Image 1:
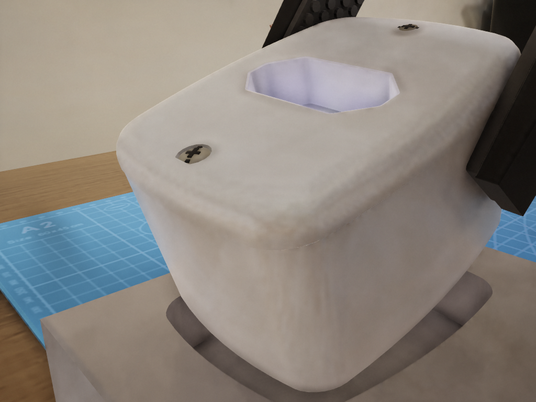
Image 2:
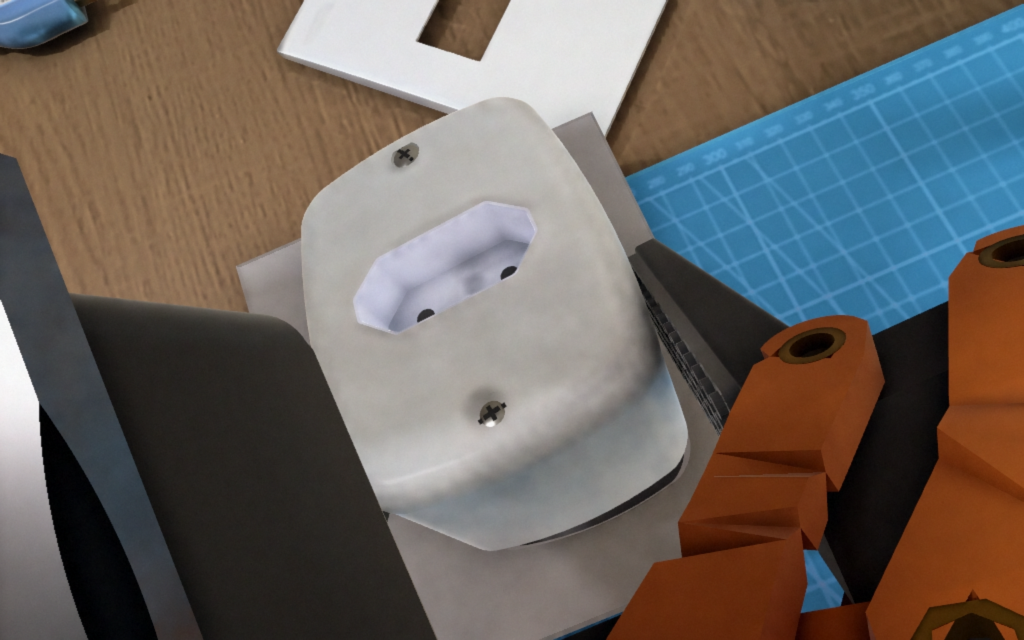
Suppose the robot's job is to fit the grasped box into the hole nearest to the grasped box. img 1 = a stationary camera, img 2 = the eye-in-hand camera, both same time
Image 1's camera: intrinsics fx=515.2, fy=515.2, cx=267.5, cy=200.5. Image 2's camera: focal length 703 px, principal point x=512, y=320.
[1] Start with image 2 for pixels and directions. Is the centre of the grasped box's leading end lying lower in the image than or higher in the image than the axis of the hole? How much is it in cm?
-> Lower, 0.16 cm
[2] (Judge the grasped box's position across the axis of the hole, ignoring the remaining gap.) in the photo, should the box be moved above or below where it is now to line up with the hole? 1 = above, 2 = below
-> 1
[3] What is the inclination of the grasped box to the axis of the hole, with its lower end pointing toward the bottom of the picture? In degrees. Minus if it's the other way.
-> +14
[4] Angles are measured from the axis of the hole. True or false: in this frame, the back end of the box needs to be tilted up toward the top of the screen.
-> False
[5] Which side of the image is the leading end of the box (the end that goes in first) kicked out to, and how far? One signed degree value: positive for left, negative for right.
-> -13°
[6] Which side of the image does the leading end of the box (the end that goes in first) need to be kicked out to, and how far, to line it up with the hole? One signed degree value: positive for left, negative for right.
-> 13°
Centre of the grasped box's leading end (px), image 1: x=339, y=249
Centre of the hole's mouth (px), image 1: x=333, y=296
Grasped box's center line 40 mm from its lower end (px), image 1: x=320, y=112
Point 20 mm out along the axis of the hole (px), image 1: x=334, y=227
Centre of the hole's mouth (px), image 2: x=534, y=372
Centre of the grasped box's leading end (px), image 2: x=527, y=369
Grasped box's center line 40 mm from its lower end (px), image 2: x=458, y=285
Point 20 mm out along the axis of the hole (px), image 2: x=524, y=357
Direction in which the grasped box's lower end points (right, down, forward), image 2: [0.35, 0.46, 0.81]
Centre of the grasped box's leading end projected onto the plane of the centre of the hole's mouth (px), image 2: x=534, y=378
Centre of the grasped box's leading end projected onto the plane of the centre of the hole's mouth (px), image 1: x=338, y=295
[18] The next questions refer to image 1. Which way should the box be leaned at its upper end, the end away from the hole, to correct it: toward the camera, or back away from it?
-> Back away from it
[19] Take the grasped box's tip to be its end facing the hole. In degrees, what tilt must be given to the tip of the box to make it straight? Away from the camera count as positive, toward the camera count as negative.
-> -18°
